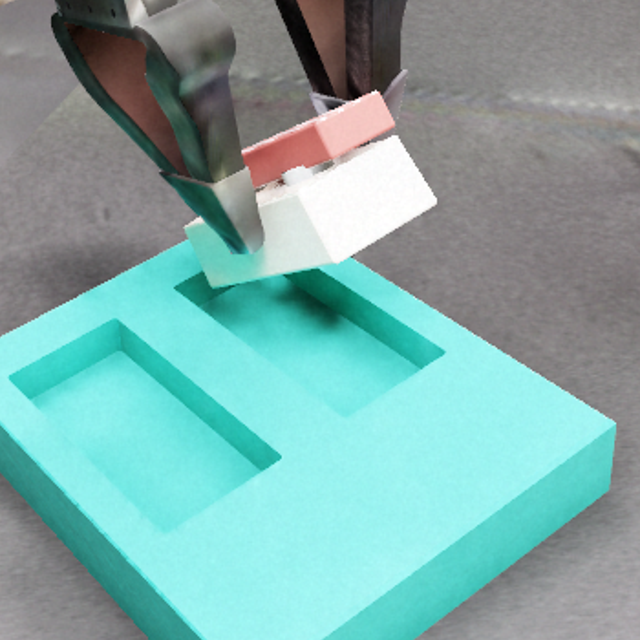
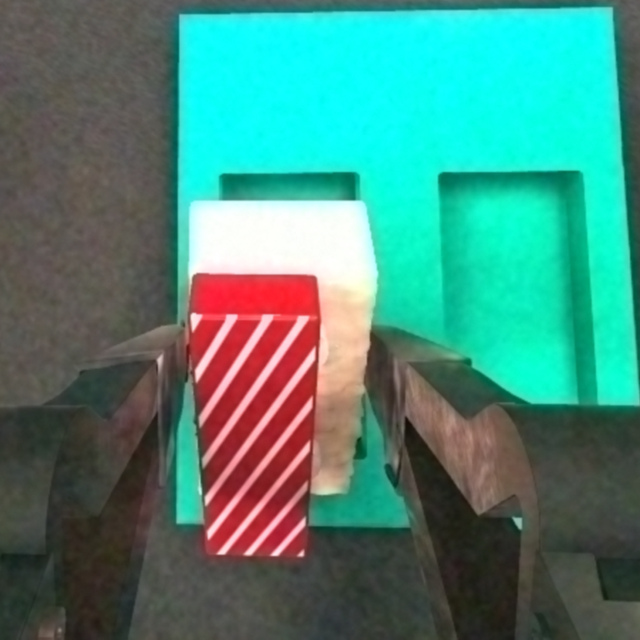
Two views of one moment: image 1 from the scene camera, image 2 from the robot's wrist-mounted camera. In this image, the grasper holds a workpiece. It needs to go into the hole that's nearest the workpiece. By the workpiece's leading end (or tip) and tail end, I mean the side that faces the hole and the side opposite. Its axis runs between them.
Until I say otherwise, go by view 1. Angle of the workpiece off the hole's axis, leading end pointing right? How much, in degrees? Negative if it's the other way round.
24

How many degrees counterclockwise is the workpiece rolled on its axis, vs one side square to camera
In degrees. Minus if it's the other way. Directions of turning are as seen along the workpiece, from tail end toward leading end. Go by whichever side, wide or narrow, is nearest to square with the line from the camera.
30

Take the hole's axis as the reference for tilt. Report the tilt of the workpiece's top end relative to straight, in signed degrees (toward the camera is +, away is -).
-30°

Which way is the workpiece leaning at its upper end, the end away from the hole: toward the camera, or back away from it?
Back away from it

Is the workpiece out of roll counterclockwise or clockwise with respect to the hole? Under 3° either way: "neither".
neither
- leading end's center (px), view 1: (318, 252)
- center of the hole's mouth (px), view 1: (302, 318)
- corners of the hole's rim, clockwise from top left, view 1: (171, 287), (267, 235), (448, 352), (344, 418)
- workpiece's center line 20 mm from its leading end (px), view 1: (285, 187)
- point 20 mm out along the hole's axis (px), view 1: (300, 262)
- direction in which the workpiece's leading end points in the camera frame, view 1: [0.44, 0.89, -0.08]
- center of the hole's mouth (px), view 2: (290, 312)
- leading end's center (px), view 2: (274, 316)
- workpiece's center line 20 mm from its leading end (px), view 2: (275, 392)
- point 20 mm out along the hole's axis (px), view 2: (292, 328)
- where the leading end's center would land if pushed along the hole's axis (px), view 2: (275, 299)
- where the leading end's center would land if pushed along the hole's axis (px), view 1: (321, 317)

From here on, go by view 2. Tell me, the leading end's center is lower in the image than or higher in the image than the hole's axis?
higher

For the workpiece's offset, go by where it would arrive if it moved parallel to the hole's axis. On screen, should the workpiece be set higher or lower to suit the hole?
lower
